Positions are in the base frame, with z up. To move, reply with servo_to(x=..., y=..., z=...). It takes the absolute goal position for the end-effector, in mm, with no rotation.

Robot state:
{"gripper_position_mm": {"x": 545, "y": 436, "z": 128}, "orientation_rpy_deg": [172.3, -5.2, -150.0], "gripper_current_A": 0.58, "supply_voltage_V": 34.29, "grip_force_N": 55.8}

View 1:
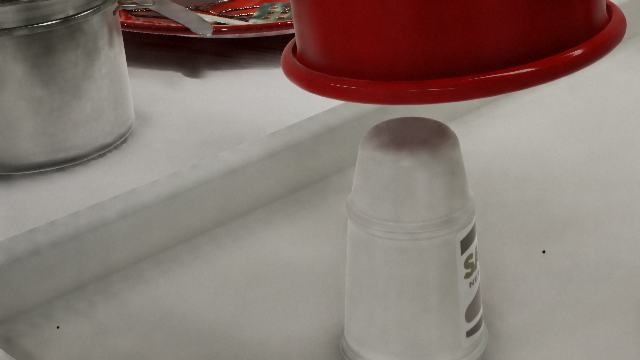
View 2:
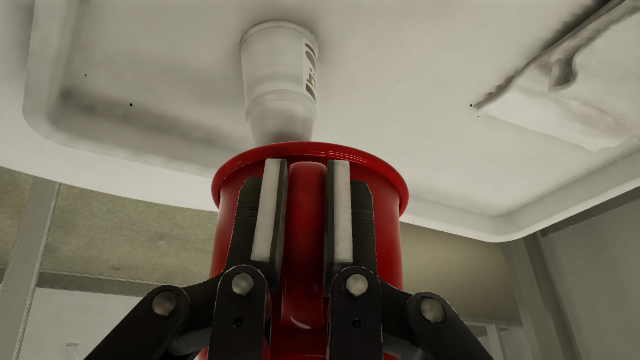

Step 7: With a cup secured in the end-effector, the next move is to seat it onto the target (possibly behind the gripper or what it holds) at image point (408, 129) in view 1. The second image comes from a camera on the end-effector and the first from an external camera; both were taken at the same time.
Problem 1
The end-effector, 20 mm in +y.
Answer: servo_to(x=545, y=456, z=128)
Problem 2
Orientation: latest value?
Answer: [172.3, -5.2, -150.0]
